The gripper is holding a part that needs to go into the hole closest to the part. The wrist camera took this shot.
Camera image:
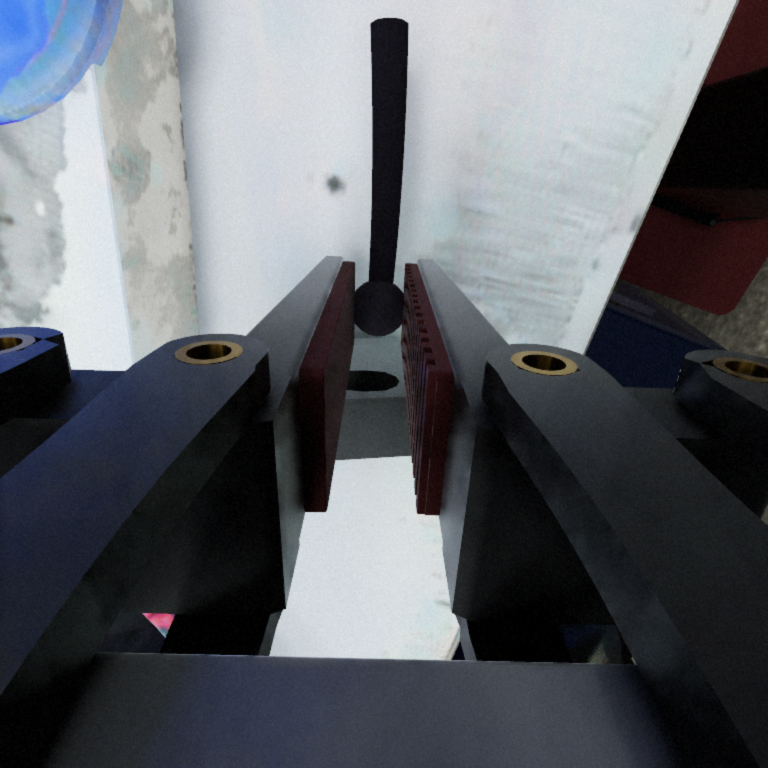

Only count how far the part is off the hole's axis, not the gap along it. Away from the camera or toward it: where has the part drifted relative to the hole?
Toward it
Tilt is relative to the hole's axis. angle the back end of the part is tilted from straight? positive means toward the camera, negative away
-2°
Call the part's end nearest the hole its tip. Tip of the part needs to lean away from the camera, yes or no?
Yes
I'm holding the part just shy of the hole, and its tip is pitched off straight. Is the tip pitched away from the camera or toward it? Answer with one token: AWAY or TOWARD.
TOWARD
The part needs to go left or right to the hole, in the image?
Left
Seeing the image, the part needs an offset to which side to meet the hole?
The left
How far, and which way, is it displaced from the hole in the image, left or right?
3.5 mm right
